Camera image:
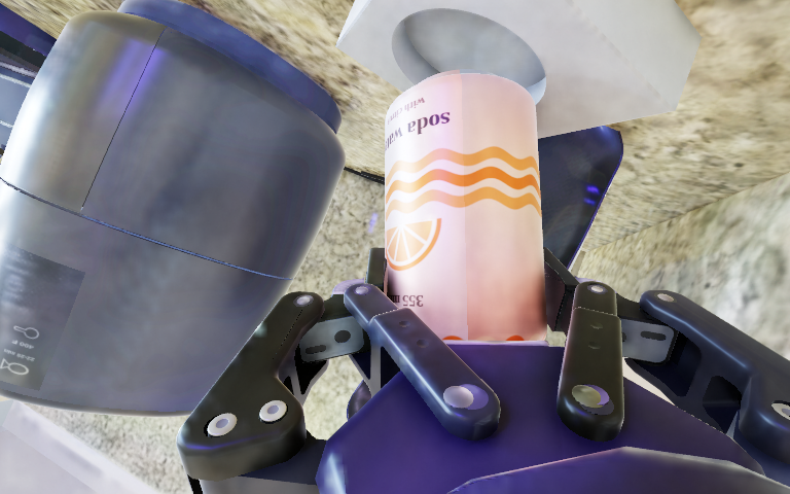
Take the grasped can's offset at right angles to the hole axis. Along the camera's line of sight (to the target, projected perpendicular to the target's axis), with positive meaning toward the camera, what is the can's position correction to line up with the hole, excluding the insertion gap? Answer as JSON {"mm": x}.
{"mm": 5}
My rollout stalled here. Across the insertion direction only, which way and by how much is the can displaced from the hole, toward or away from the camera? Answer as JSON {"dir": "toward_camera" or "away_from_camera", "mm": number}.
{"dir": "away_from_camera", "mm": 5}
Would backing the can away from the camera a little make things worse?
Yes
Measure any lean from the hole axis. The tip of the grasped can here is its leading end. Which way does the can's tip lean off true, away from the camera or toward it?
Away
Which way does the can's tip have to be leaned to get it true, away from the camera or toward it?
Toward
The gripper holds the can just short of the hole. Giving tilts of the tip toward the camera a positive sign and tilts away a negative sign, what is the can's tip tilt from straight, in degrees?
-4°
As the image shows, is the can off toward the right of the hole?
Yes
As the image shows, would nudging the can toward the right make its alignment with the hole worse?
Yes
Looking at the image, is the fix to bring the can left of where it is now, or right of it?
The fix is to bring it left.
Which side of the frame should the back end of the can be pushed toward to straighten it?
Left
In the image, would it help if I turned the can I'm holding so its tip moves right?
Yes
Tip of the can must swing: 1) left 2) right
2
